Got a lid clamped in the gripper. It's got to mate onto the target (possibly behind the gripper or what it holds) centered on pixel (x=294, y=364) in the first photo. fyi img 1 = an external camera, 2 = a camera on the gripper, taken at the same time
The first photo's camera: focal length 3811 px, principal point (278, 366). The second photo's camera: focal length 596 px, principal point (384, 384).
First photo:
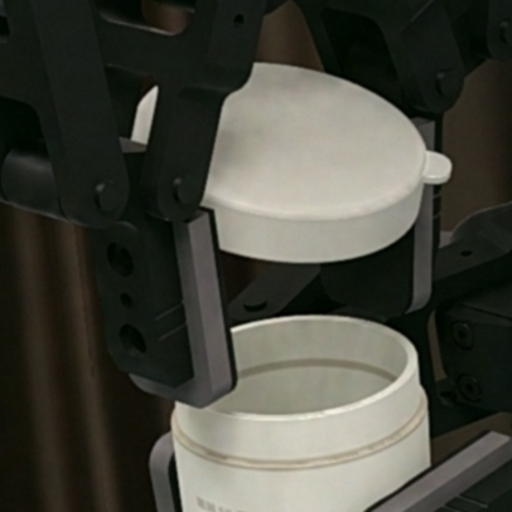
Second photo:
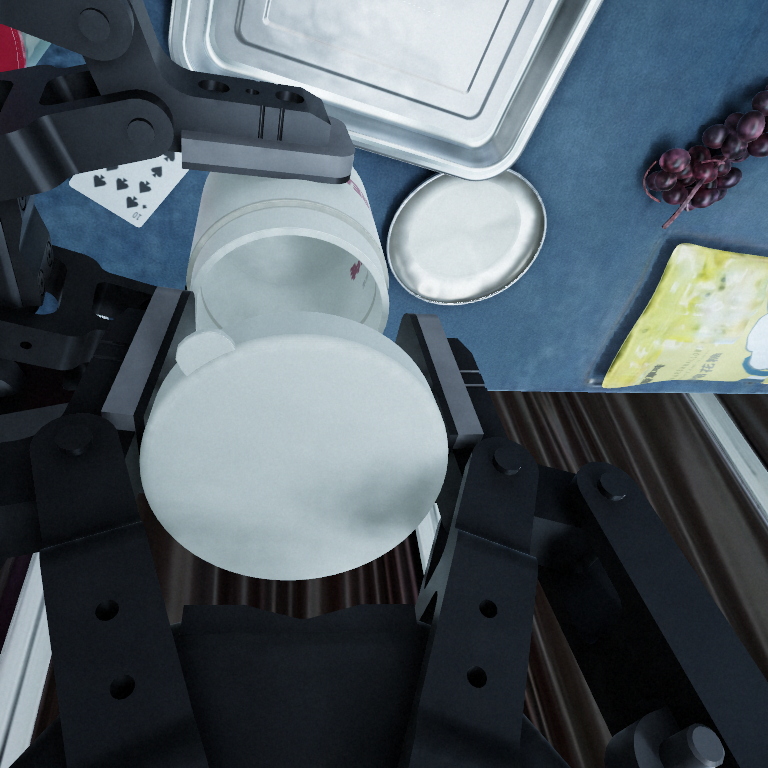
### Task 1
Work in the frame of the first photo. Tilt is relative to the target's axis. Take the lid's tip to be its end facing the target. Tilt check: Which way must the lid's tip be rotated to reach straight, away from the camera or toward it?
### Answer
The tip must be rotated 10° toward the camera.

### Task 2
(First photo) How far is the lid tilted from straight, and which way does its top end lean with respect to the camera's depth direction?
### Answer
10 degrees, top end toward the camera

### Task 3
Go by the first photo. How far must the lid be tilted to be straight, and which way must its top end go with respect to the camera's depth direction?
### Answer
10 degrees, top end away from the camera

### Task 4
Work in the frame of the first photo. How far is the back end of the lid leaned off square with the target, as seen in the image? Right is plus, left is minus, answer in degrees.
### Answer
13°

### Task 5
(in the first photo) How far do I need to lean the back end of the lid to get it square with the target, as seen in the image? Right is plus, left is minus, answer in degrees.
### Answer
-13°

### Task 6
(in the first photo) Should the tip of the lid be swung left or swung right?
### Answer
It should be swung right.
